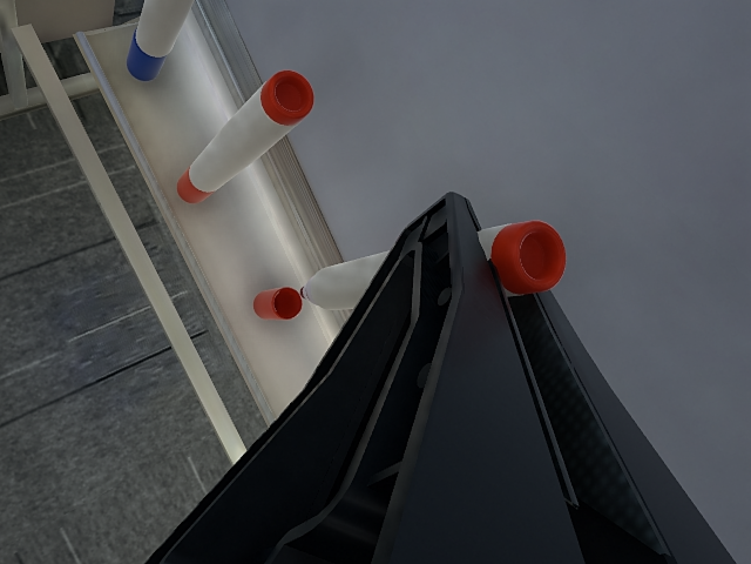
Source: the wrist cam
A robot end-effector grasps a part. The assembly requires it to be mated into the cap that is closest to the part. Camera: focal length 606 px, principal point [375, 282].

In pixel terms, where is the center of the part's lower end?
[302, 292]

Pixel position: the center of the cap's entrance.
[287, 303]

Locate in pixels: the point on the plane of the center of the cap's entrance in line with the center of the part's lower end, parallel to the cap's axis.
[270, 296]

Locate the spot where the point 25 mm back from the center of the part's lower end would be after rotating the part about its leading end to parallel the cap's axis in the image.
[338, 289]

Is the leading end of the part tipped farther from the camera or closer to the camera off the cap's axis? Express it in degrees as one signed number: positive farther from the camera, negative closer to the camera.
0

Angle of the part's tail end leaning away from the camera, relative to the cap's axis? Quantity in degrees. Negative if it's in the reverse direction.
0

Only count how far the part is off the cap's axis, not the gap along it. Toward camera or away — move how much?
5.5 mm away from the camera.

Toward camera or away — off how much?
5.5 mm toward the camera.

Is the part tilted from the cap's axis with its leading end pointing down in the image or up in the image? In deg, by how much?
1° down

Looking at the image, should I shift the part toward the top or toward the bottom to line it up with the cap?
Shift it toward the bottom of the image.
